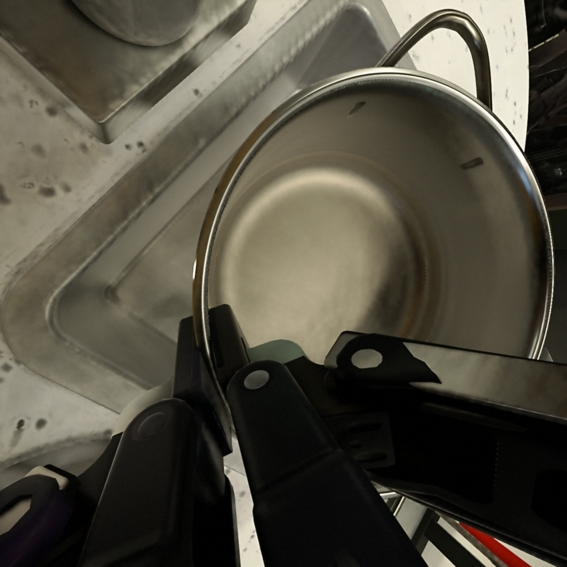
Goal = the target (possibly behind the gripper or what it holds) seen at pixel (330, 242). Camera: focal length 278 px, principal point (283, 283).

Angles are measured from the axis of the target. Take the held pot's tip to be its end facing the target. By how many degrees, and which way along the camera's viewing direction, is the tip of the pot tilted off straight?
9° away from the camera
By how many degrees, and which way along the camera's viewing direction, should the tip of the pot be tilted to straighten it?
9° toward the camera
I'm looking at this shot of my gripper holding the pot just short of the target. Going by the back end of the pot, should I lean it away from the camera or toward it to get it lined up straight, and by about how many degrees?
Away from the camera, 9°
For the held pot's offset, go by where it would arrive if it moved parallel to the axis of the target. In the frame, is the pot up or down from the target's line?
It's down from the line in the frame.
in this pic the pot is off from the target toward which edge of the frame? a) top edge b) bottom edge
b
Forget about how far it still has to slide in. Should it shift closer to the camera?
No
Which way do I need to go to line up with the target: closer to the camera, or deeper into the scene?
Deeper into the scene.
